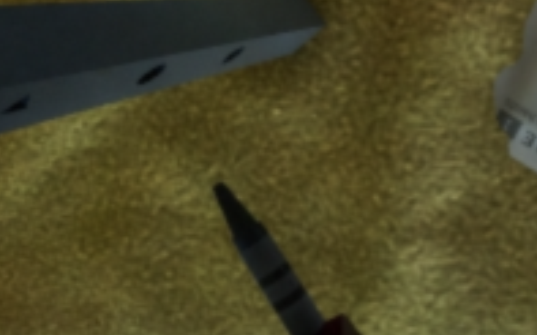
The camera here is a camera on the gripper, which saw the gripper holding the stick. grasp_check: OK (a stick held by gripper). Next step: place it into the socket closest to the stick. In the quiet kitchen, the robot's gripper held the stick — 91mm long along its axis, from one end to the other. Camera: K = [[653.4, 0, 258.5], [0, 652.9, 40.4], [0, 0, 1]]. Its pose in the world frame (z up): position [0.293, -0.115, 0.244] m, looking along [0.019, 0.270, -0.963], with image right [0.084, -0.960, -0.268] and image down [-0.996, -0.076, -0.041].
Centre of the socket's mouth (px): x=151, y=74
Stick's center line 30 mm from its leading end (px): x=292, y=304
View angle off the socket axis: 76°
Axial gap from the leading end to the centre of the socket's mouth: 27.8 mm
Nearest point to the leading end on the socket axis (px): x=222, y=177
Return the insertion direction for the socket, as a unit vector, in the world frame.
[0.74, 0.67, 0.00]
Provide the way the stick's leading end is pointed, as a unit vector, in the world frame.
[0.78, 0.63, 0.04]
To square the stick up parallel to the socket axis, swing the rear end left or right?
Right
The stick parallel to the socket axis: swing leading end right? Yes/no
No
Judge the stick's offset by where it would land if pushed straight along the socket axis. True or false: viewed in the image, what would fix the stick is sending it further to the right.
True
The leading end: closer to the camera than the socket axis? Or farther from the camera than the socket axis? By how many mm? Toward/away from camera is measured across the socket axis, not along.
Unclear from this view: somewhere between 4.0 mm closer and 7.0 mm farther. A closer look or another angle would help.
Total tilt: 4°
